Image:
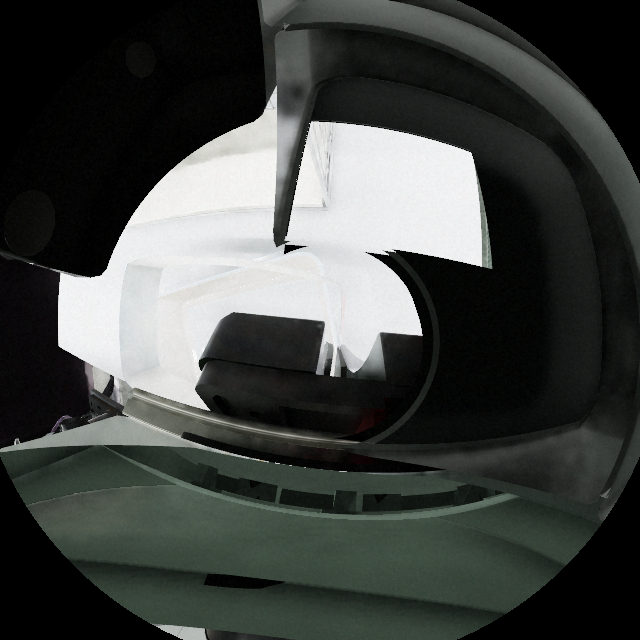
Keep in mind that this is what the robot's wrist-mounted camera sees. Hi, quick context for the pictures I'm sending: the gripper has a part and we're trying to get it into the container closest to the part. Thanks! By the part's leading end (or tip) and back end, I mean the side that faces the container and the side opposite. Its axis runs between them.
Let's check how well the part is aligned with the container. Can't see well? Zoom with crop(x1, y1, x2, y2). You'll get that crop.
crop(60, 150, 450, 540)
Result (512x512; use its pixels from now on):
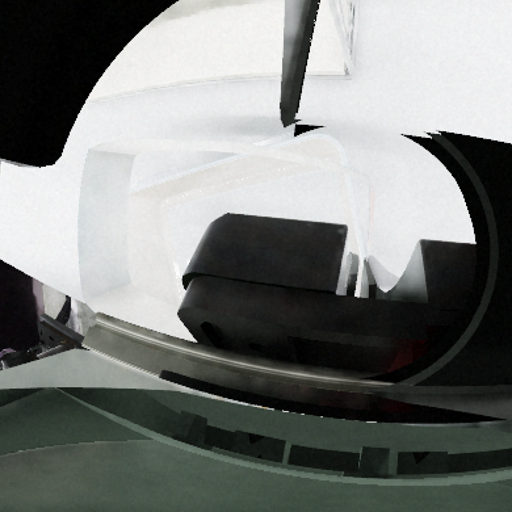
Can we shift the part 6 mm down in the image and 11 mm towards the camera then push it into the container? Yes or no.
No. That move goes the wrong way. Tilt the part's back end 2 degrees up in the image, pivoting on its leading end. Roll it 19 degrees counterclockwise, as seen from its back end. Move the part 6 mm down in the image and 11 mm away from the camera. Then slide it straight in.
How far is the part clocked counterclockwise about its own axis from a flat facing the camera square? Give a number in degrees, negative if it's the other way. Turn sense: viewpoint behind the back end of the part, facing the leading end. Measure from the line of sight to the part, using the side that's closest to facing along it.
-24
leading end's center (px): (225, 241)
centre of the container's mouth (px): (218, 252)
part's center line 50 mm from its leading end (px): (180, 255)
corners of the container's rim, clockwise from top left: (115, 198), (336, 133), (372, 318), (144, 336)
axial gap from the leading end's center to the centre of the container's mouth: 6 mm
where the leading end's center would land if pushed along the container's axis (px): (229, 240)
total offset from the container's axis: 12 mm
